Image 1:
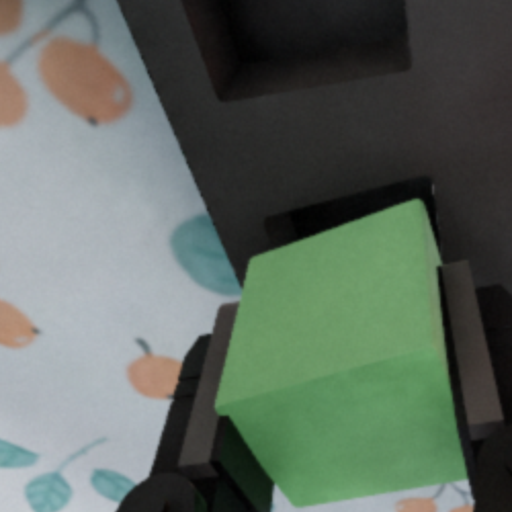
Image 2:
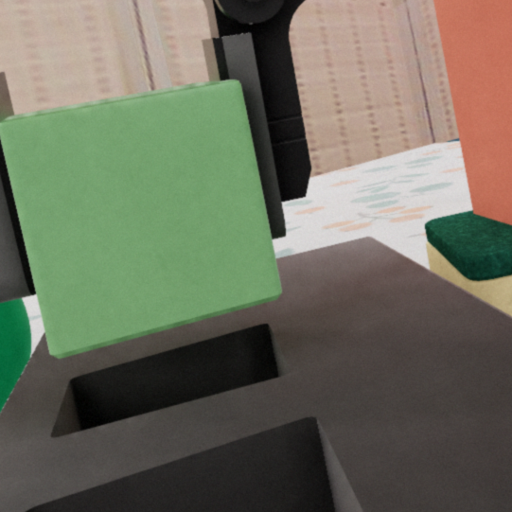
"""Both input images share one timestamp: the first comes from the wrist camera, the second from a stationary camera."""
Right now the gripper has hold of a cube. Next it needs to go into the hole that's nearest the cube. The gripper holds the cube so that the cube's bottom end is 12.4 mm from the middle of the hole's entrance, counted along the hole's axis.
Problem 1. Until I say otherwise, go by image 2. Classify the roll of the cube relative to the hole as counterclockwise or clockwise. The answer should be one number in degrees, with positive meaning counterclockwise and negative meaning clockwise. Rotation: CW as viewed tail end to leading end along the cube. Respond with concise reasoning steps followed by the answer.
Across its leading end, its midline runs from [50, 334] to [262, 277]
Matched to the hole, that would run from [50, 331] to [264, 279]
So it's rolled about 6° counterclockwise
Answer: +6

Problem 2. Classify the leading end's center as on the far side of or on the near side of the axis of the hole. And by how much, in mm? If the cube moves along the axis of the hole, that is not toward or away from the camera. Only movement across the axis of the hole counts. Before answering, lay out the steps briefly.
Image 2: leading end at [160, 304], hole at [174, 373]
Image 1: leading end at [358, 288], hole at [360, 261]
Let g be the gap along the axis, d the offset away from image 2's camera, and s the offset to the right in image 2
s ≈ 0.2 mm
In image 2 it looks 12.4 mm out along the axis: 0.97 g + 0.26 d = 12.4
In image 1 it looks 5.9 mm out along the axis: 0.59 g - 0.78 d - 0.22 s = 5.9
Solving: g = 12.3 mm, d = 1.7 mm
Answer: 1.7 mm to the far side

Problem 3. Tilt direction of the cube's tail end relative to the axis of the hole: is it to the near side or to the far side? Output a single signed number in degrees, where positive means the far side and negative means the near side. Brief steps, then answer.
If it were straight, the cube would be seen about 79° from end-on
It's seen about 76° from end-on
Its tail end leans 79 - 76 = 3° to the near side, so its leading end points to the far side
Answer: -3

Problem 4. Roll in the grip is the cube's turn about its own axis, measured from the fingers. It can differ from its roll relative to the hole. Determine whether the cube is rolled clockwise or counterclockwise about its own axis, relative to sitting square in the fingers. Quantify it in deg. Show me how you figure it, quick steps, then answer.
Across its leading end, its midline runs from [50, 334] to [262, 277]
Square in the fingers, that would run from [50, 331] to [263, 279]
So it's rolled about 5° counterclockwise
Answer: 5 deg counterclockwise
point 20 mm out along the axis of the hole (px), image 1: [359, 318]
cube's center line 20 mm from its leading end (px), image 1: [358, 358]
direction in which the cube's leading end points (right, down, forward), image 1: [-0.02, -0.66, 0.75]
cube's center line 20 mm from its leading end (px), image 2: [138, 197]
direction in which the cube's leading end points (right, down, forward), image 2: [0.17, 0.98, 0.11]
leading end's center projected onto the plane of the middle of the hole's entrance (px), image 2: [175, 370]
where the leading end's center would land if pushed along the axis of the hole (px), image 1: [360, 255]
